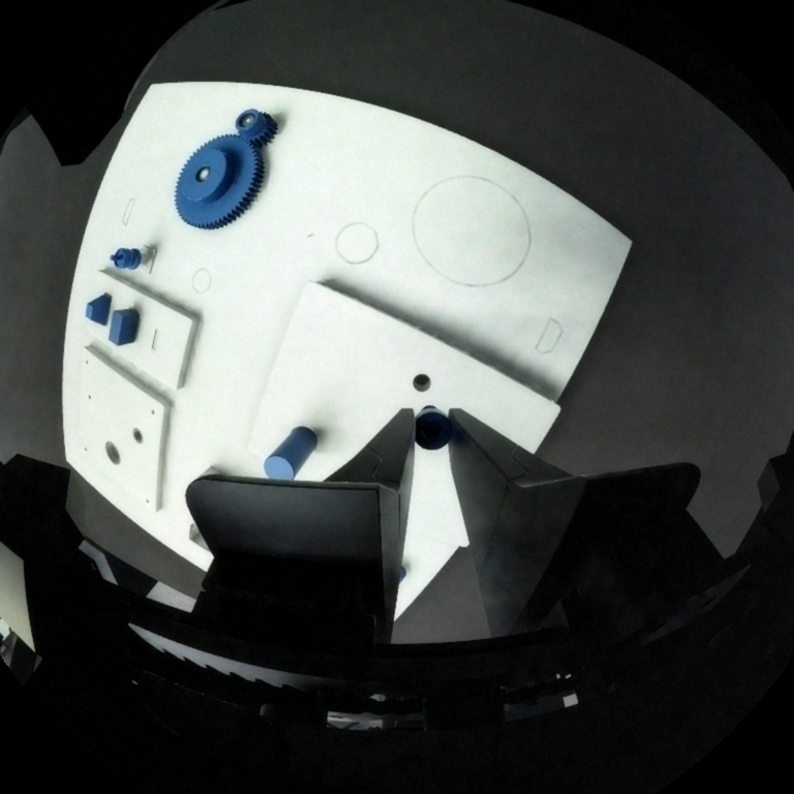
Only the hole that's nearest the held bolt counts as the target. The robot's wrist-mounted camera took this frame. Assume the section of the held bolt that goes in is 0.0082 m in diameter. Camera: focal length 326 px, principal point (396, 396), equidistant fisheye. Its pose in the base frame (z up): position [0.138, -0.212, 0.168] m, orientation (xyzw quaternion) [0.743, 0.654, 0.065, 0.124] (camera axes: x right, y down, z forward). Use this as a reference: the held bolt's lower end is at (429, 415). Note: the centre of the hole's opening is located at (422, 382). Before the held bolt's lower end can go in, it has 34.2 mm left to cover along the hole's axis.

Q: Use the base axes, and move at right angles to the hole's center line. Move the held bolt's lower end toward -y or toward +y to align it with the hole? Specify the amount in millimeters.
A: -y, 2.2 mm

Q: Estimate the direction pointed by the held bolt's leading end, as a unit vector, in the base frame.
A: [0.14, -0.02, -0.99]

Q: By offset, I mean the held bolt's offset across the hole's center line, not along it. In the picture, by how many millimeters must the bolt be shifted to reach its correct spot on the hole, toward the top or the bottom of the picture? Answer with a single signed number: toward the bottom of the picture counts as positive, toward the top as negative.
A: -5.3 mm

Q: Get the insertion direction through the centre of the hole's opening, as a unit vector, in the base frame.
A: [0.00, 0.00, -1.00]

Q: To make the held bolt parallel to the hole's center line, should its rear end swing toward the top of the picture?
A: no

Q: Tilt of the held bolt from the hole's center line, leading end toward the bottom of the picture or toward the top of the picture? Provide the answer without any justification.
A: down

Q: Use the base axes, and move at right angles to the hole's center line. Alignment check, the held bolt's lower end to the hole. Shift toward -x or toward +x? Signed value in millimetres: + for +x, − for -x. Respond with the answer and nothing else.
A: -5.6
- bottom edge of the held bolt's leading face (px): (429, 425)
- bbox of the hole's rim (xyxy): [413, 374, 430, 391]
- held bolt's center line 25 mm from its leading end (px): (432, 429)
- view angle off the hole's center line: 13 deg
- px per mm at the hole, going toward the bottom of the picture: 1.9
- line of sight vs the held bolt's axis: 11 deg
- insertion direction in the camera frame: [0.07, -0.27, 0.96]
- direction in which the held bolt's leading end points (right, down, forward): [0.07, -0.13, 0.99]
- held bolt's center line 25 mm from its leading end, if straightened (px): (431, 439)
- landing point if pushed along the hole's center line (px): (427, 393)
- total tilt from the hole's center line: 8 deg
